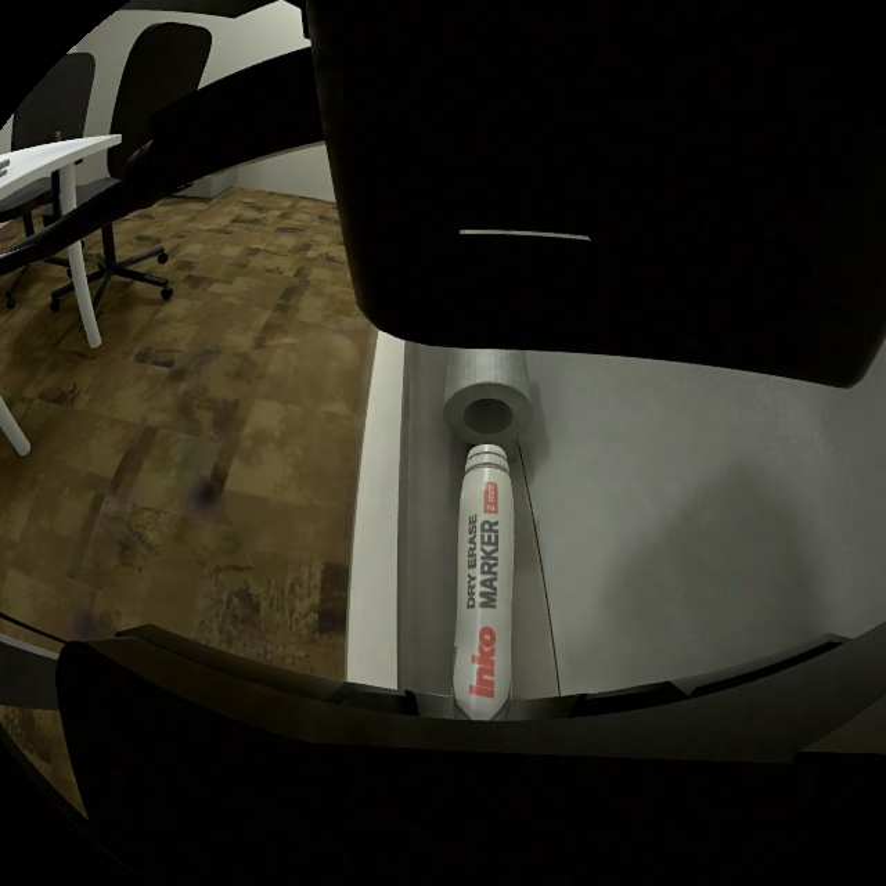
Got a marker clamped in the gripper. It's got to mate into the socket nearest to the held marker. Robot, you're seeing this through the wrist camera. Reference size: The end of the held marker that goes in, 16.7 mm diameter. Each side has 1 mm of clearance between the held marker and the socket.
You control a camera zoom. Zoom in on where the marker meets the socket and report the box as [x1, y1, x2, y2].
[410, 330, 690, 610]
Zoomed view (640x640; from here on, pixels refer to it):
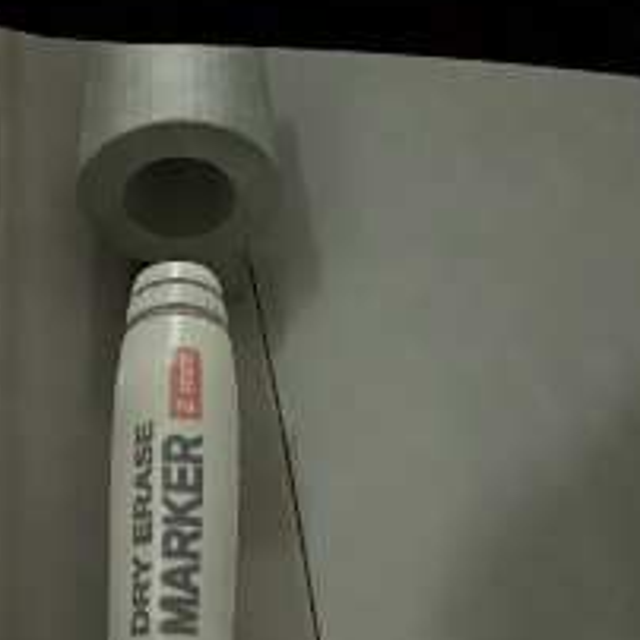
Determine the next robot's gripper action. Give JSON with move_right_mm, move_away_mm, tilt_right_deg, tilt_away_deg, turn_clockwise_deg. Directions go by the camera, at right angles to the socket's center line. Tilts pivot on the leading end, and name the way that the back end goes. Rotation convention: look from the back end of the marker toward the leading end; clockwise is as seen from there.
{"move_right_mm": 0.5, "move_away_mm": 0.7, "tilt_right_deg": 0, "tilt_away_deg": -2, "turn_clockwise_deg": 0}
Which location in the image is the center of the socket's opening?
[179, 199]
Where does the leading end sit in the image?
[176, 287]
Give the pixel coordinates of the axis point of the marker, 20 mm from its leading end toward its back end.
[176, 404]
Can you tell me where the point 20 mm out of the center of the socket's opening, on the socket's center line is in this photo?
[180, 293]
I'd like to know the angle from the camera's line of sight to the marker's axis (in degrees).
53
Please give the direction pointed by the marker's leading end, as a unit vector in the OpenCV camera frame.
[0.07, -0.77, 0.63]
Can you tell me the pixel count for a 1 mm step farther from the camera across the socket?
4.3
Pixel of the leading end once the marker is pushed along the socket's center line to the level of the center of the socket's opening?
[176, 196]
